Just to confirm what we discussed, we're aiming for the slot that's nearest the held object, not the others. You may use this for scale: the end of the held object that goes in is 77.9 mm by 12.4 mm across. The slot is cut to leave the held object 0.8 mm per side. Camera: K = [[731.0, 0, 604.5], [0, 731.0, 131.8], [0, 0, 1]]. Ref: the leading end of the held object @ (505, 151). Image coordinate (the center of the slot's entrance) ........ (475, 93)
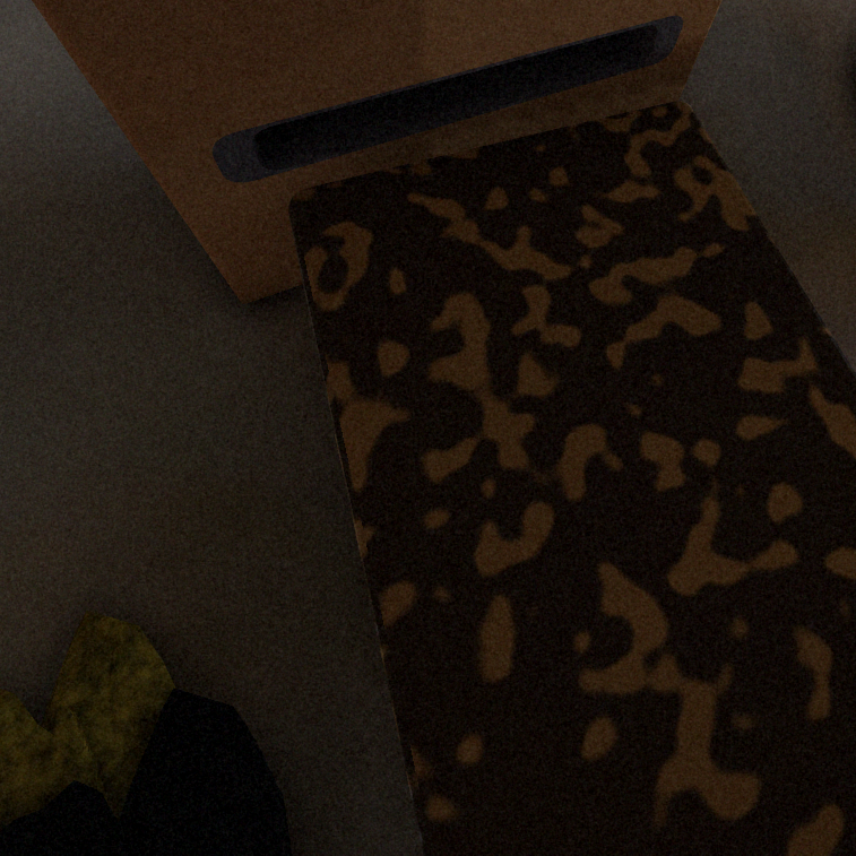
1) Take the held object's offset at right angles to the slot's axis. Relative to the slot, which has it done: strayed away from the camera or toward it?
away
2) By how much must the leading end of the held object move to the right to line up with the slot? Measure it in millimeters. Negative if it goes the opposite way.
-0.4
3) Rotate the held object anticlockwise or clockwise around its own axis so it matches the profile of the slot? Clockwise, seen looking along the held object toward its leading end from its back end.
anticlockwise
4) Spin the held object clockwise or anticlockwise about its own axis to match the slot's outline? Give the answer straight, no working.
anticlockwise
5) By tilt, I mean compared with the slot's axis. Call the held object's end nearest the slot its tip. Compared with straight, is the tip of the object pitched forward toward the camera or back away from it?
The tip is pitched back away from the camera.
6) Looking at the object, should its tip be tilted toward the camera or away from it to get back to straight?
toward
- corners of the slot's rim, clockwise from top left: (246, 132), (661, 21), (647, 63), (264, 174)
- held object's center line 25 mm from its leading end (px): (552, 264)
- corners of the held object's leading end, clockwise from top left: (286, 185), (685, 93), (672, 125), (296, 219)
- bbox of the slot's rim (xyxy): [246, 21, 661, 174]
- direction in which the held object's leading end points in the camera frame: [-0.40, -0.76, 0.52]
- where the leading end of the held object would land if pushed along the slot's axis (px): (482, 103)
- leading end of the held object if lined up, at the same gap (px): (498, 142)
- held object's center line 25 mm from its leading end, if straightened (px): (558, 266)
